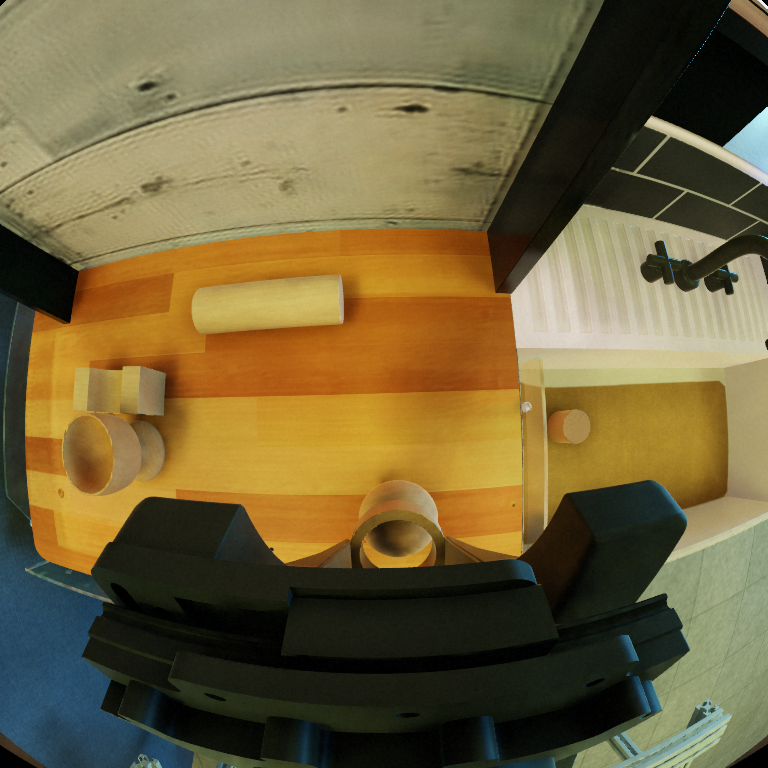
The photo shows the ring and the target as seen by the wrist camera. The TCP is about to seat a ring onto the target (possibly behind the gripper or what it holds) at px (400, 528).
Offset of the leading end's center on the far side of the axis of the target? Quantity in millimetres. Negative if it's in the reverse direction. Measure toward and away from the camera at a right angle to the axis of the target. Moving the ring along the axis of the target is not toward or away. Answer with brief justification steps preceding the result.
Leading end at (397, 541), target at (400, 528)
Gap along the axis ≈ 3.2 mm
Pushed straight on, it lands at (397, 539)
Its miss has a component of 10.2 px further from the camera
Scale that way ≈ 2.01 px/mm
Offset = 10.2 / 2.01 = 5.1 mm
Answer: 5.1

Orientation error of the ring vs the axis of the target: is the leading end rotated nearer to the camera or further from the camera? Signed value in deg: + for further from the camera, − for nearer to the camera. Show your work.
If it were straight, the ring would be seen about 18° from end-on
It's seen about 22° from end-on
Its rear end leans 22 - 18 = 4° further from the camera, so its leading end points nearer to the camera
Answer: -4
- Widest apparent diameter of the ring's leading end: 90 px
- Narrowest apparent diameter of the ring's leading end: 80 px
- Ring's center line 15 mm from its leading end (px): (398, 554)
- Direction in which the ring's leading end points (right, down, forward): [0.02, 0.04, 1.00]
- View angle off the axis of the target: 16 degrees
